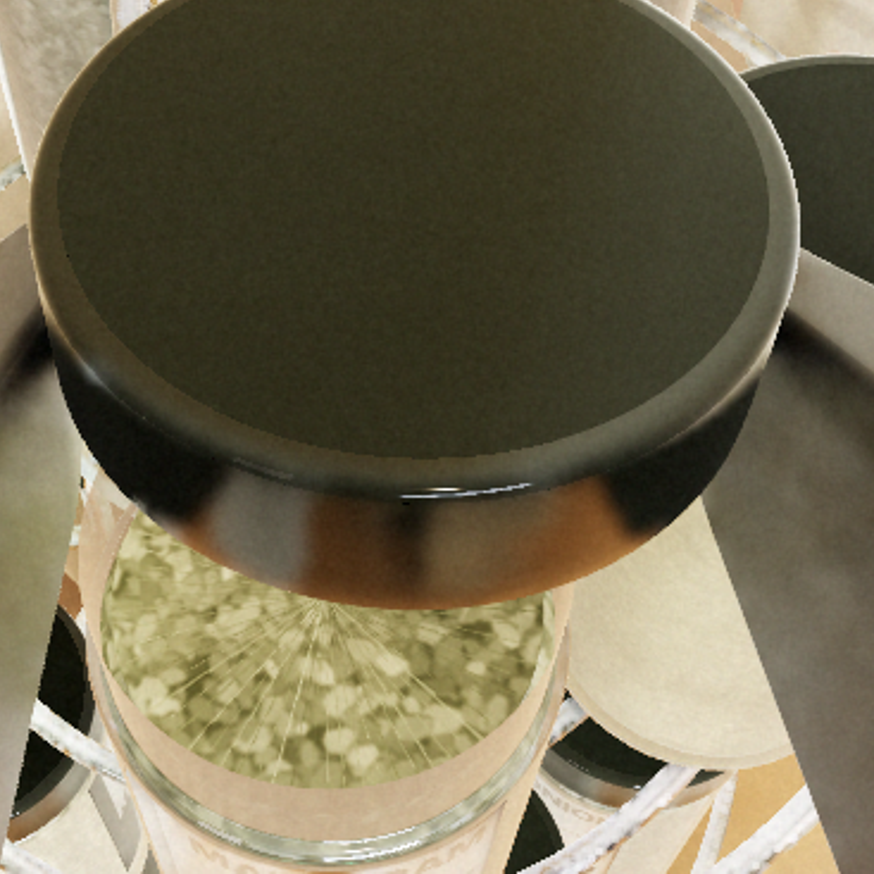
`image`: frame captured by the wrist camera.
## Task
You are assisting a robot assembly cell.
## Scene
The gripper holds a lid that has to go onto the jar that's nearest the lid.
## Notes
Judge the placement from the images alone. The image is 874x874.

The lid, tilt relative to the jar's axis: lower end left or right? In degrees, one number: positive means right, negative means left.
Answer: -0.6

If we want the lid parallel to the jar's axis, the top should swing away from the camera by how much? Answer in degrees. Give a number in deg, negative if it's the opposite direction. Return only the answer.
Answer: -5.1

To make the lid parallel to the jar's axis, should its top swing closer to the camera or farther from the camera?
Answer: Closer

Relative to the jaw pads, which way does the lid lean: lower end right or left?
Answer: Right

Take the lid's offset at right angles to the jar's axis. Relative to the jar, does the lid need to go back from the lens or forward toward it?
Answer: Forward toward the lens, 2.3 mm.

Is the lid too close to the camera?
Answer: No.

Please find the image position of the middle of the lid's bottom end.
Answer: (399, 300)

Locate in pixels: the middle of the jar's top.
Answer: (325, 594)

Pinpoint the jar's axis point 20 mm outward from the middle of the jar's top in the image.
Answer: (322, 487)

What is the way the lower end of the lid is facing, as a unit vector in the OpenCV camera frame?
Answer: [0.03, 0.64, 0.77]

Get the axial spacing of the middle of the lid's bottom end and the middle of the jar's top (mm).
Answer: 41.8 mm

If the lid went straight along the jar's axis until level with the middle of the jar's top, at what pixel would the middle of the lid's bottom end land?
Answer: (385, 571)

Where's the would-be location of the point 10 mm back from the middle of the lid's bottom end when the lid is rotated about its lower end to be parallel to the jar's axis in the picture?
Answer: (404, 203)

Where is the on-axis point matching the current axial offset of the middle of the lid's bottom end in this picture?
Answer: (318, 328)
